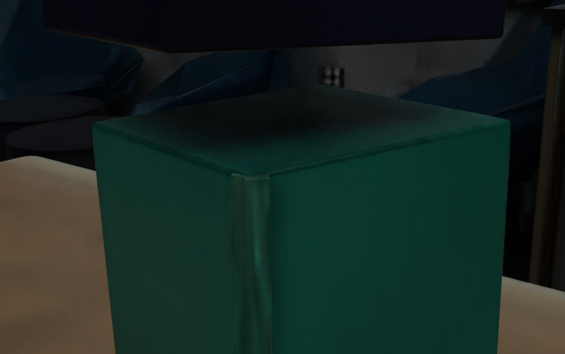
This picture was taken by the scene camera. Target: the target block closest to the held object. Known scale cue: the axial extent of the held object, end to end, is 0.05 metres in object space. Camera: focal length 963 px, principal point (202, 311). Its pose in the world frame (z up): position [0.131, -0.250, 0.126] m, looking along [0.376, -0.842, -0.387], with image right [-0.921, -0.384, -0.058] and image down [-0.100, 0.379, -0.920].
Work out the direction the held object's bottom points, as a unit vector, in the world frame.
[0.03, 0.07, -1.00]

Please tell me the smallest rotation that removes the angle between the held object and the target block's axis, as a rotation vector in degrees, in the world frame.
[-4, 2, 0]

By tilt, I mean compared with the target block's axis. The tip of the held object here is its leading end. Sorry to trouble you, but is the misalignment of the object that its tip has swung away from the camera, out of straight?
No

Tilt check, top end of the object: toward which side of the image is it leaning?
Right

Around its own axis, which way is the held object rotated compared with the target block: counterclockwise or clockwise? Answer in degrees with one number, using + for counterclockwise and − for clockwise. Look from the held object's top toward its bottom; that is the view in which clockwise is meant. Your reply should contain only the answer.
-5.9

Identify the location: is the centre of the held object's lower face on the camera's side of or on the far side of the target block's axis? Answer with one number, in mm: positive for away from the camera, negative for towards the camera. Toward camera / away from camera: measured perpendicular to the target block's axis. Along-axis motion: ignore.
4

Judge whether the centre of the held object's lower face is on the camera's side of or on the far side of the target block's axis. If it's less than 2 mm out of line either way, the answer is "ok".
far side

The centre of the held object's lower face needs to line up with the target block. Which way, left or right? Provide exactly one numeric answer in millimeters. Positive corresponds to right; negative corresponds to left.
5

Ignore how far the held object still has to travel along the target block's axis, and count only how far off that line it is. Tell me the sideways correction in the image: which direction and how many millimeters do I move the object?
Right, 5 mm

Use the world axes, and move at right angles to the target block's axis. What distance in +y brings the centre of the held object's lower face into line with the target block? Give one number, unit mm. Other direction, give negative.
3

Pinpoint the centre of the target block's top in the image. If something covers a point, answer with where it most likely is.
(292, 121)

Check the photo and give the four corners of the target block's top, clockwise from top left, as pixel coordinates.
(86, 121), (318, 82), (523, 120), (252, 180)

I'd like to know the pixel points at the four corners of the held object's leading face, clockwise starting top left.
(43, 29), (312, 21), (504, 39), (165, 54)

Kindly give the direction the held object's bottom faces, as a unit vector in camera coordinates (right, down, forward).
[0.00, 0.94, 0.34]

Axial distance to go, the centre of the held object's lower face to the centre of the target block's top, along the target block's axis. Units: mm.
12 mm

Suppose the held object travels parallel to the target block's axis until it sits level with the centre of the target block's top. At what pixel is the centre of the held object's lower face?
(258, 116)

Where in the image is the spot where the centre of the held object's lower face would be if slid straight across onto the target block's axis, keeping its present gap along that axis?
(290, 36)

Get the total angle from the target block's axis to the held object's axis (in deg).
4.3°
